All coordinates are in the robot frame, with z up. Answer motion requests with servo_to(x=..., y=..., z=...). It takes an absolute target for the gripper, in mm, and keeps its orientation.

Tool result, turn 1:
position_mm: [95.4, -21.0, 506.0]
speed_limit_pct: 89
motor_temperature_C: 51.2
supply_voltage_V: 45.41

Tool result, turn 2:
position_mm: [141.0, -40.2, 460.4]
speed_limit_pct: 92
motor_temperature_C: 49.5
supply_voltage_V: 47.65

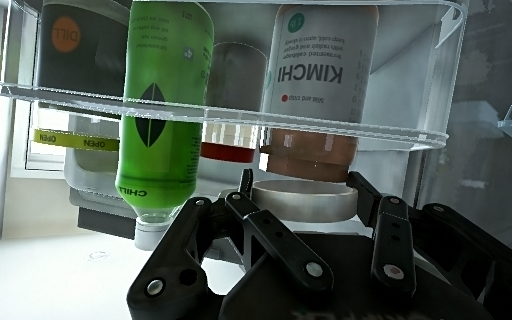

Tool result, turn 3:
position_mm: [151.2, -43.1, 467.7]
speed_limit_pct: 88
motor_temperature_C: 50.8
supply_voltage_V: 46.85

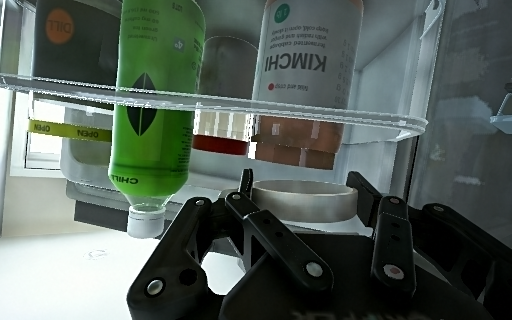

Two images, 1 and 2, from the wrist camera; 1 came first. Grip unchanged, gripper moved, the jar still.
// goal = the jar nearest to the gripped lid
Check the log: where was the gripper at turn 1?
[95.4, -21.0, 506.0]
